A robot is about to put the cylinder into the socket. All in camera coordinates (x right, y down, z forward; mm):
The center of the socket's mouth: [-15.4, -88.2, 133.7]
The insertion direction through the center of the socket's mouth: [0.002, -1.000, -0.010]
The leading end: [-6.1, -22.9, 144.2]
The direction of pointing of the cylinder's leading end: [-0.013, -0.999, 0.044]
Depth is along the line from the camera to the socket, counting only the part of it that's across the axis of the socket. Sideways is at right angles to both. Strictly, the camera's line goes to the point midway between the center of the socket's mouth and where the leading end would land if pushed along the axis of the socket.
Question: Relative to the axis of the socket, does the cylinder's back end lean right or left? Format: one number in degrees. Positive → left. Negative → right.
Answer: -1
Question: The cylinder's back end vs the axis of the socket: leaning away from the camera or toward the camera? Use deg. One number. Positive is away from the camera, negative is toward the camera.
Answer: -3
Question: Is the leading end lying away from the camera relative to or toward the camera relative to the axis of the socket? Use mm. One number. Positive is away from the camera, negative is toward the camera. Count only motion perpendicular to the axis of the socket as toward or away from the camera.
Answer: 9.1
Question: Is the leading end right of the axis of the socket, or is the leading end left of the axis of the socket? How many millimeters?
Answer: 10.2 mm right
